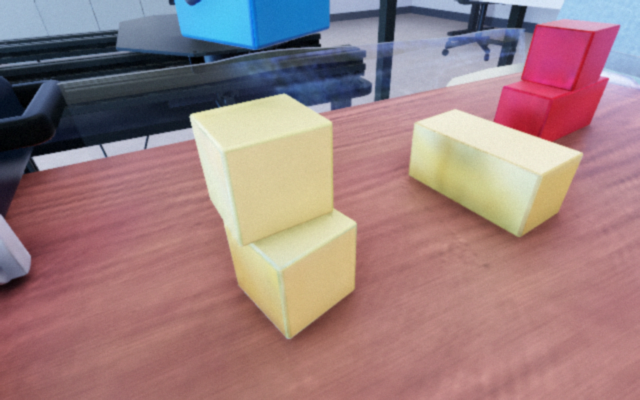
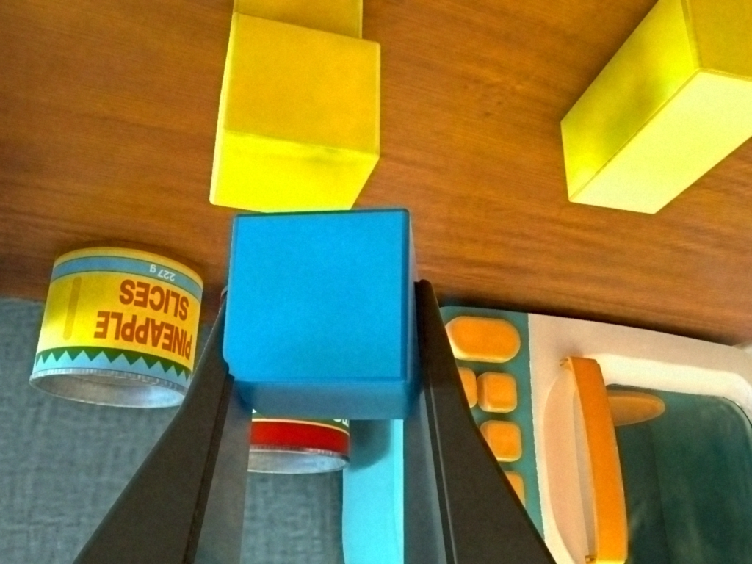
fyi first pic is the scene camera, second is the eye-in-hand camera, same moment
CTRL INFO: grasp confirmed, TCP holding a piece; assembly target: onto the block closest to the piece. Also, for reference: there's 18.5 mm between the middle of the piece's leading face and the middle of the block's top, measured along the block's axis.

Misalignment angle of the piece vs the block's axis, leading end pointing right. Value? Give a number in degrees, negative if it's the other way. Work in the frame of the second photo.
0
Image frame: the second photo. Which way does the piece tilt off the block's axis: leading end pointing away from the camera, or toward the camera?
toward
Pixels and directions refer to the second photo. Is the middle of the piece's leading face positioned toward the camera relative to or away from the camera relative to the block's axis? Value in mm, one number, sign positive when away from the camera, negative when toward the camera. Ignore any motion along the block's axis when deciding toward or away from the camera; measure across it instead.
-10.6
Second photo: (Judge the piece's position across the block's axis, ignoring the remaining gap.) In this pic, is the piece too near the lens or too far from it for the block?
Too near
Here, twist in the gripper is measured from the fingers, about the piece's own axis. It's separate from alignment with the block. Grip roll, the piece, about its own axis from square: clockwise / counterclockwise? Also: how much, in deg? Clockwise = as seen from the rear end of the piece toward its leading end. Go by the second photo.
counterclockwise, 10°
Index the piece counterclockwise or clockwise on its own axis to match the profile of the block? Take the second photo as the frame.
clockwise
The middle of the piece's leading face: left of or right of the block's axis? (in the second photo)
right
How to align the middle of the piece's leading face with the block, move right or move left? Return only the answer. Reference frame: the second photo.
left
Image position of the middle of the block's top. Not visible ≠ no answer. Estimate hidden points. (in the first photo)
[258, 116]
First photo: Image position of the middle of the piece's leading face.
[257, 33]
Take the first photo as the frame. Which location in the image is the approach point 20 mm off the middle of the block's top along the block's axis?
[247, 36]
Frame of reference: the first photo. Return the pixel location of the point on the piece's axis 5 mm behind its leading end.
[255, 12]
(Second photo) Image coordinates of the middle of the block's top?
[288, 183]
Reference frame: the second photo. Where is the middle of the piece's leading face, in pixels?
[333, 244]
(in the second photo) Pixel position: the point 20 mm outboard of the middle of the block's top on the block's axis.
[282, 272]
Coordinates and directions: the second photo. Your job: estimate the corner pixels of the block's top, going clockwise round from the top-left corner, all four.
[218, 130], [381, 158], [345, 226], [207, 206]
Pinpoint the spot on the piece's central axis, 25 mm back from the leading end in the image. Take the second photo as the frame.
[326, 378]
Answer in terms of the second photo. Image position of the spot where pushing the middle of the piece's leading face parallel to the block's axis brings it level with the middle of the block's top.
[337, 158]
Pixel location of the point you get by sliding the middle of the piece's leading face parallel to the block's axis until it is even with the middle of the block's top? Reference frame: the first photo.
[265, 99]
